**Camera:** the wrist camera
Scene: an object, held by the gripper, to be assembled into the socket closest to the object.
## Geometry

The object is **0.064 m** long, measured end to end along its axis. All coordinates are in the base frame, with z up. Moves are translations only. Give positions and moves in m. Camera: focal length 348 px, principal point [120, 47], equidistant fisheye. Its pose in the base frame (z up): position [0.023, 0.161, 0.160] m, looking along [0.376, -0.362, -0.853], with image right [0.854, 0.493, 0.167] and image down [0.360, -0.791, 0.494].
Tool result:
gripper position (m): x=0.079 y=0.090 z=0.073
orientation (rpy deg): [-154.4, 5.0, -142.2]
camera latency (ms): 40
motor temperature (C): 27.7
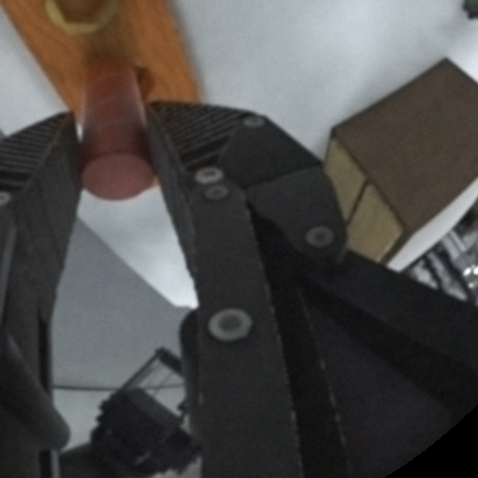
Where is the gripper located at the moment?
x=0.079 y=0.090 z=0.073
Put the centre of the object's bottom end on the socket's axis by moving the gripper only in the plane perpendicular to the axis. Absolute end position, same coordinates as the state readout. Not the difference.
x=0.093 y=0.086 z=0.073
